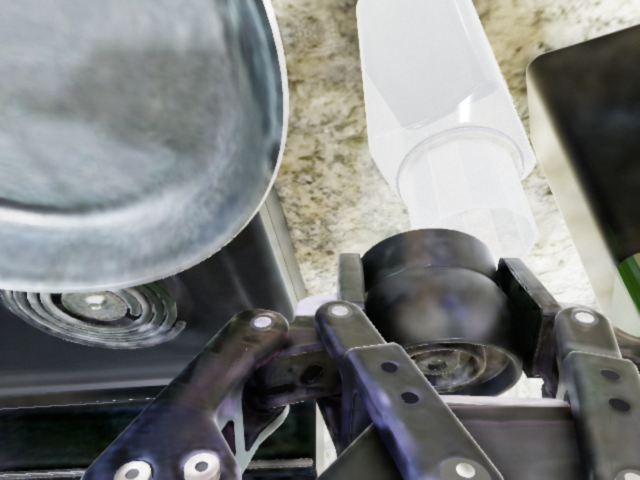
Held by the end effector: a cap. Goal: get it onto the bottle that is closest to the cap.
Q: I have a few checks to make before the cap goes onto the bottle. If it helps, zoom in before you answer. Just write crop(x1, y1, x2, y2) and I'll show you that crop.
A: crop(280, 40, 640, 400)
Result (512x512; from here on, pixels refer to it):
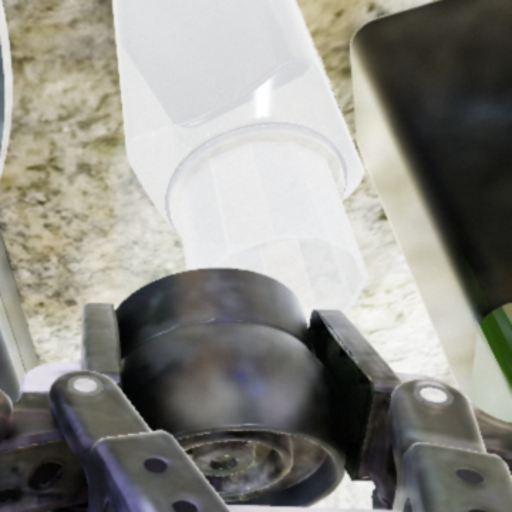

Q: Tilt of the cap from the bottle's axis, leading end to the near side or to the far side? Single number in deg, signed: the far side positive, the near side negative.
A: 1
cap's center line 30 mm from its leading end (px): (220, 443)
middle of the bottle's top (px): (277, 291)
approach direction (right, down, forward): [0.00, -0.77, 0.64]
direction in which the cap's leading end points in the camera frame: [0.01, -0.76, 0.65]
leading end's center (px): (203, 331)
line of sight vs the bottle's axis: 53°
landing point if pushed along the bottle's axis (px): (199, 307)

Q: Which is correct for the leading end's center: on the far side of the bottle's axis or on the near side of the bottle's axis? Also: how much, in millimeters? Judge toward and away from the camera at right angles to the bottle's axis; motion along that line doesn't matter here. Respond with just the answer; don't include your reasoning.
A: far side, 0.3 mm
